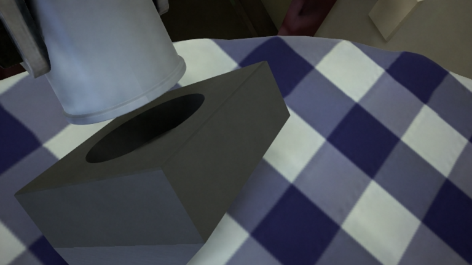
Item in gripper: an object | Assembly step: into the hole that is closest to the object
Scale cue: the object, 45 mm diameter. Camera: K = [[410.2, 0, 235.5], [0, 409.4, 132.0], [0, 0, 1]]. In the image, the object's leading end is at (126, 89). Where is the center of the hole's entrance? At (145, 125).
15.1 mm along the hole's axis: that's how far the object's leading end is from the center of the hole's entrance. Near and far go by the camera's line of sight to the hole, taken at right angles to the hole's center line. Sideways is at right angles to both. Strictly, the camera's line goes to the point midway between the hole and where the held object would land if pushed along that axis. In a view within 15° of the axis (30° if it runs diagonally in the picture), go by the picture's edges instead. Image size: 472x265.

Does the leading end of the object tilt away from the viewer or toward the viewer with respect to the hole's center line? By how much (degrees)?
9° away
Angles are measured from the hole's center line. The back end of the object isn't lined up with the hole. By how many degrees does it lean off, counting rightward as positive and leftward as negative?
+3°
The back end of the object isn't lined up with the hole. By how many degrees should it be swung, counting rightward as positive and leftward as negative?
-3°
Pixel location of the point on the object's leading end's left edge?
(65, 118)
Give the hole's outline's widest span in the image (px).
134
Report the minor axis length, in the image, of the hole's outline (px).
30
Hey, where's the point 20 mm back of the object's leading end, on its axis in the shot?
(99, 36)
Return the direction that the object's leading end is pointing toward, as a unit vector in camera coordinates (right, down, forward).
[0.32, 0.82, 0.47]
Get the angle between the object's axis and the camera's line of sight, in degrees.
73
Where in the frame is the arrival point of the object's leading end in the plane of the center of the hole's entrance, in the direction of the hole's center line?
(147, 126)
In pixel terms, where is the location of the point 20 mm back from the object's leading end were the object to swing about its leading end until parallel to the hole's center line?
(96, 37)
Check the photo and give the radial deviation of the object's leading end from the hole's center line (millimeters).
3.1
